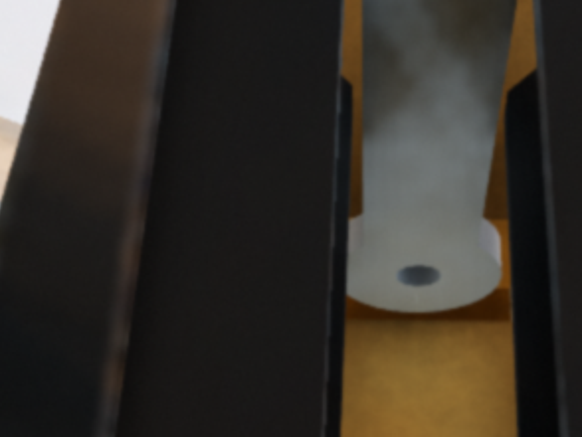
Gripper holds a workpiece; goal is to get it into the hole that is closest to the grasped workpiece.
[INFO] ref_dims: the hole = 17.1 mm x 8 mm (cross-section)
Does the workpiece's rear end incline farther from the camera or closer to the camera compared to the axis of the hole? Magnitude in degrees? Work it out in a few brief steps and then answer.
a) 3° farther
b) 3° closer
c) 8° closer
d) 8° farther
Leading end at (415, 296)
30 mm back along its center line: (433, 58)
If it were straight, that would be at (427, 126)
The difference has a component of 70.5 px farther from the camera
At about 16.29 px/mm, that's 70.5 / 16.29 = 4.3 mm
Its rear end leans asin(4.3 / 30) = 8° that way, so its leading end points closer to the camera
Final answer: d
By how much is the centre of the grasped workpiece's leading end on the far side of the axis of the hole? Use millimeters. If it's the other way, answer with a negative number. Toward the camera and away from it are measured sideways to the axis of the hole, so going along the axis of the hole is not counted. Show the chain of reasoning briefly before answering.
Leading end at (415, 296), hole at (416, 268)
Gap along the axis ≈ 2.3 mm
Pushed straight in, it lands at (414, 306)
Its miss has a component of 37.5 px closer to the camera
Scale that way ≈ 12.84 px/mm
Offset = 37.5 / 12.84 = 2.9 mm
Final answer: -2.9
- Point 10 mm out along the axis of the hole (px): (419, 221)
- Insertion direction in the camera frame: [-0.04, 0.48, 0.88]
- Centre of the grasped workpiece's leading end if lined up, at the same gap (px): (416, 258)
